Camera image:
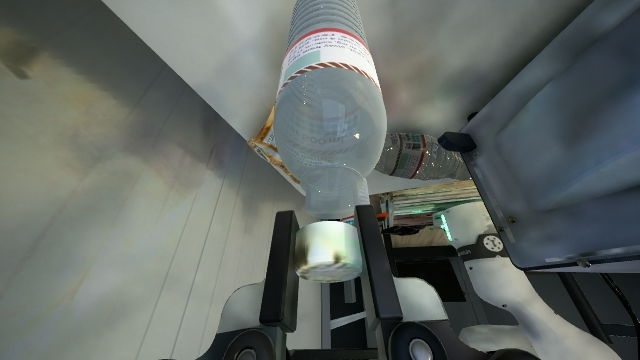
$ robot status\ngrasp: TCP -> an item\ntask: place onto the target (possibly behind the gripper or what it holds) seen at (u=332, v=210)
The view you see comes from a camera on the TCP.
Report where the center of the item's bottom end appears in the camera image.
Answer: (327, 237)
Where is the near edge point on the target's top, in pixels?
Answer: (332, 198)
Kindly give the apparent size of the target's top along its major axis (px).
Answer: 54 px
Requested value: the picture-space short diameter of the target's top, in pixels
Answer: 21 px
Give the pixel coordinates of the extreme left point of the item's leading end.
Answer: (295, 238)
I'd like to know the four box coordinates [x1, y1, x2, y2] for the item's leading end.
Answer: [295, 220, 360, 250]
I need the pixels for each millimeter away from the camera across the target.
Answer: 0.9
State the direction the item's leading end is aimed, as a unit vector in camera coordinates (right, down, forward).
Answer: [-0.01, -0.73, 0.68]
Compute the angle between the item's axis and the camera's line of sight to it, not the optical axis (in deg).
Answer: 64°
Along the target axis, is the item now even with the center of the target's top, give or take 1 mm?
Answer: No
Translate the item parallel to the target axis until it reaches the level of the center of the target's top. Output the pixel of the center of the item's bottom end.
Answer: (327, 211)
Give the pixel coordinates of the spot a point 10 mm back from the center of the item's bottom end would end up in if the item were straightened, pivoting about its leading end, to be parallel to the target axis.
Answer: (328, 263)
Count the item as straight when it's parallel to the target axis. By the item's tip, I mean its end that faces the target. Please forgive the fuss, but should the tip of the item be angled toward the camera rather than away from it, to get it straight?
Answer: Yes
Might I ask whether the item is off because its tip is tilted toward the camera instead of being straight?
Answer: No
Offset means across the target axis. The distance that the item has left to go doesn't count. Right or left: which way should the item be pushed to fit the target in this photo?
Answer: It should be pushed to the right.
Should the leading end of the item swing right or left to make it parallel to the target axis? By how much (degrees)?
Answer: Right, 1°
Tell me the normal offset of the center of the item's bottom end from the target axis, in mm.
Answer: 2.7 mm
